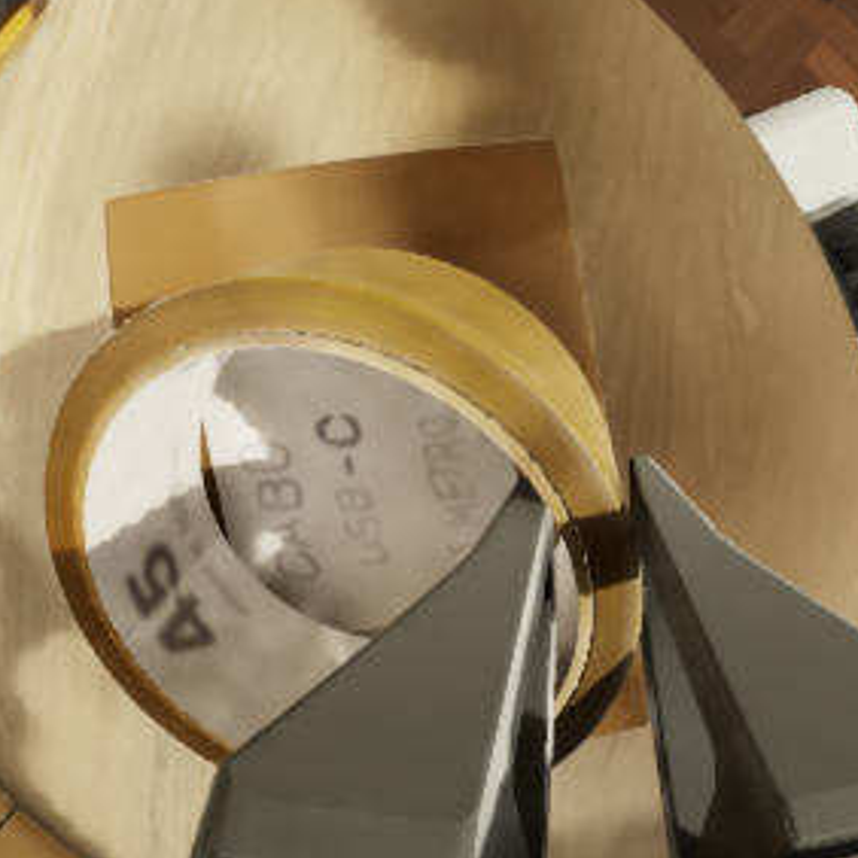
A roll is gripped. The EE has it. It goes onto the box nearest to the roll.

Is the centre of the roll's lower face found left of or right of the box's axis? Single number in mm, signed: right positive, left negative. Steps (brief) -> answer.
Leading end at (374,485), box at (366,497)
Gap along the axis ≈ 16.0 mm
Pushed straight on, it lands at (382,469)
Its miss has a component of 17.1 px right
Scale that way ≈ 4.52 px/mm
Offset = 17.1 / 4.52 = 3.8 mm
Answer: 3.8

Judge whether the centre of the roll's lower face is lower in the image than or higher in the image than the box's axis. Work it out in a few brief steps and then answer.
Leading end at (374,485), box at (366,497)
Gap along the axis ≈ 16.0 mm
Pushed straight on, it lands at (382,469)
Its miss has a component of 28.1 px up in the image
Scale that way ≈ 4.42 px/mm
Offset = 28.1 / 4.42 = 6.4 mm
Answer: higher

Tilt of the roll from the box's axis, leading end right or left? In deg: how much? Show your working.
Leading end at (374,485)
30 mm back along its center line: (334,558)
If it were straight, that would be at (354,525)
The difference has a component of 21.9 px left
At about 6.22 px/mm, that's 21.9 / 6.22 = 3.5 mm
Its rear end leans asin(3.5 / 30) = 7° that way, so its leading end points right
Answer: right, 7 degrees

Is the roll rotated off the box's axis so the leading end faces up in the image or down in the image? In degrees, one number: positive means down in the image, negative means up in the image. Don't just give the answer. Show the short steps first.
Leading end at (374,485)
30 mm back along its center line: (334,558)
If it were straight, that would be at (354,525)
The difference has a component of 35.4 px down in the image
At about 5.95 px/mm, that's 35.4 / 5.95 = 5.9 mm
Its rear end leans asin(5.9 / 30) = 11° that way, so its leading end points up in the image
Answer: -11

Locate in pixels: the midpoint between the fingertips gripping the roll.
(590,487)
